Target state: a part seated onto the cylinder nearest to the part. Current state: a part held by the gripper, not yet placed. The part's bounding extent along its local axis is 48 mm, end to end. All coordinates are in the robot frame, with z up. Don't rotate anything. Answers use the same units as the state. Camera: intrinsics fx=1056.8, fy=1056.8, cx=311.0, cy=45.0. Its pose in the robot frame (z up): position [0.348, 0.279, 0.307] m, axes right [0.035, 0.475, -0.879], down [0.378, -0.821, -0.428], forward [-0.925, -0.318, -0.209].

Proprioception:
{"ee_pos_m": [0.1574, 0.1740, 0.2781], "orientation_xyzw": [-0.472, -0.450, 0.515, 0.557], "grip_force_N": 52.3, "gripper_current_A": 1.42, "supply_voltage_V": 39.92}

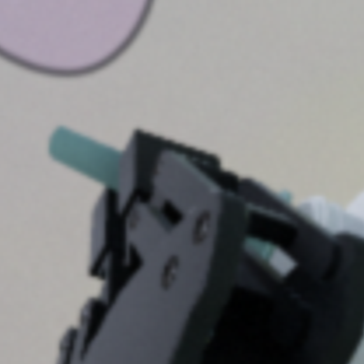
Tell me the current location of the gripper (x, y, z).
[0.1574, 0.1740, 0.2781]
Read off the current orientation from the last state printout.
[-0.472, -0.450, 0.515, 0.557]
